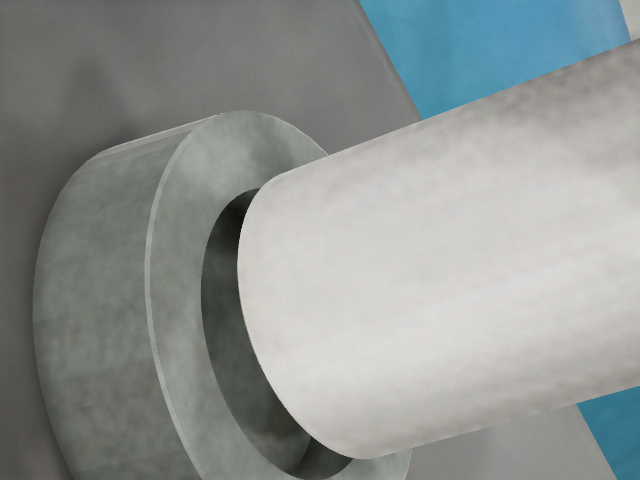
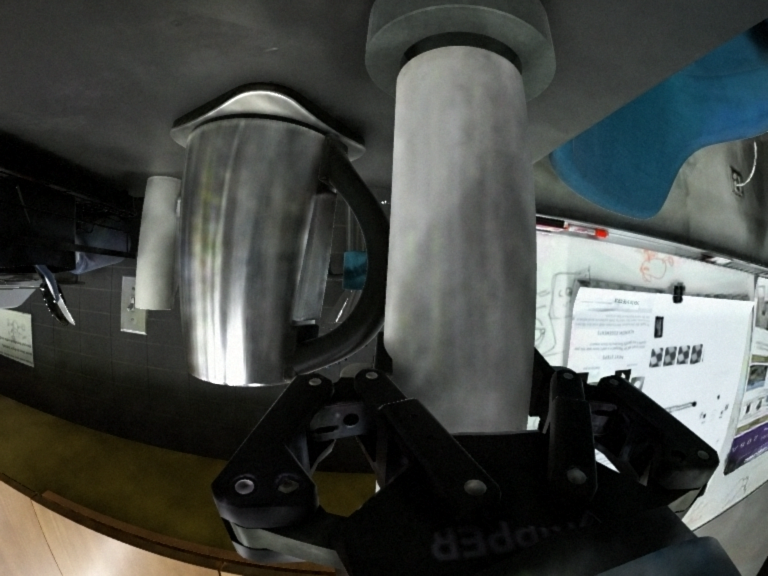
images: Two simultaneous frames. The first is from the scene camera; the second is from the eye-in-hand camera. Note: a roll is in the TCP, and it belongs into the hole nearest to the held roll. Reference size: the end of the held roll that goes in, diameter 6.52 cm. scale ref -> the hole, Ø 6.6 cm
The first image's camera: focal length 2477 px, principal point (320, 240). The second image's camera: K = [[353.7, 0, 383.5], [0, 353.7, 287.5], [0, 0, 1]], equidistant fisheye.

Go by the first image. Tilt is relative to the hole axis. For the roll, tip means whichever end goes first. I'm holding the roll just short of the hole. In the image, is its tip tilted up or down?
Down

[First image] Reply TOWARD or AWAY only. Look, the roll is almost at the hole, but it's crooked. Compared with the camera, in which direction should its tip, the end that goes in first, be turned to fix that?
TOWARD

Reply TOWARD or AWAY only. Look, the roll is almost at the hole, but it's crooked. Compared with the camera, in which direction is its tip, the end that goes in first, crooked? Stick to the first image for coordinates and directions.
AWAY

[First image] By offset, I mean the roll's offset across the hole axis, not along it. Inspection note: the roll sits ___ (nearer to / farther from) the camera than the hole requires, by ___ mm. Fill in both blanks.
Nearer to, 3.0 mm

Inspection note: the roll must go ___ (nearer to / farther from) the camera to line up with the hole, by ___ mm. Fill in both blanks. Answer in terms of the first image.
Farther from, 3.0 mm
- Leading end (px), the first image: (331, 314)
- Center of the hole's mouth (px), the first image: (292, 333)
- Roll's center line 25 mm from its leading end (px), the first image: (424, 283)
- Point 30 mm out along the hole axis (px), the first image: (405, 305)
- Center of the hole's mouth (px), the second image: (460, 70)
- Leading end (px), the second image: (459, 86)
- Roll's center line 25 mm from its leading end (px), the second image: (461, 126)
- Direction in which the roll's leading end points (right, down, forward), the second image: [0.05, -1.00, 0.08]
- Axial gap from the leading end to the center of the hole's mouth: 13.3 mm
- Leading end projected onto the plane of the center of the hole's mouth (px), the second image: (459, 66)
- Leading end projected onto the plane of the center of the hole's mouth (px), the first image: (282, 326)
